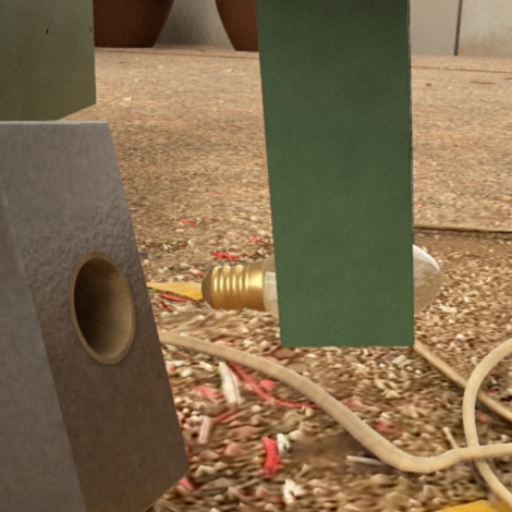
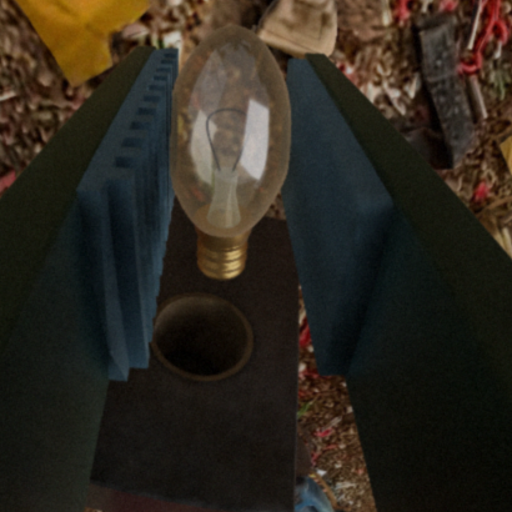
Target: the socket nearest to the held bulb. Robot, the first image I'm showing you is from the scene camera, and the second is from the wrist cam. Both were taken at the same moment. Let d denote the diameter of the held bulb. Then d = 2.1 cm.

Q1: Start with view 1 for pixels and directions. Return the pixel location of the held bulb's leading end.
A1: (202,289)
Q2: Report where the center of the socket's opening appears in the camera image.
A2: (104,307)
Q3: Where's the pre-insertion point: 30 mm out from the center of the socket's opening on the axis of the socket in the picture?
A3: (229,285)
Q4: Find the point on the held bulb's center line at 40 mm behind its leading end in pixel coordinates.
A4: (401,280)
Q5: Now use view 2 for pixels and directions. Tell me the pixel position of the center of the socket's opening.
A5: (201,334)
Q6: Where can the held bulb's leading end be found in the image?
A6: (220,273)
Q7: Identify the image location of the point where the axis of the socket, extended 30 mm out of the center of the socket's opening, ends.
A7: (227,253)
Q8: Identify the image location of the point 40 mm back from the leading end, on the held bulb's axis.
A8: (232,75)
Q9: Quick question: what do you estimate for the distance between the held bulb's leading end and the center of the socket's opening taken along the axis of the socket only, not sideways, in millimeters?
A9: 24.0 mm
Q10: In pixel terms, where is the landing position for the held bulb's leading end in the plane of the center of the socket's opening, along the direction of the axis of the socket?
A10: (201,335)
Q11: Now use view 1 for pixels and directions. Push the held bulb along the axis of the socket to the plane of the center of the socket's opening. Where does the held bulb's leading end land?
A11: (104,306)
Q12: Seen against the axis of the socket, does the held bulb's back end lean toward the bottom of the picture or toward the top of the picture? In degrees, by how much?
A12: down, 7°
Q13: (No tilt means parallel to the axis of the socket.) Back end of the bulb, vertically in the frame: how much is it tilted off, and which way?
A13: 7°, down
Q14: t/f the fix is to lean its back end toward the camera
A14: true
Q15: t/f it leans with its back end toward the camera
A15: false
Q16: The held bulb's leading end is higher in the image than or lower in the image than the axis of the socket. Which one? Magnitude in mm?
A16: higher, 0.3 mm
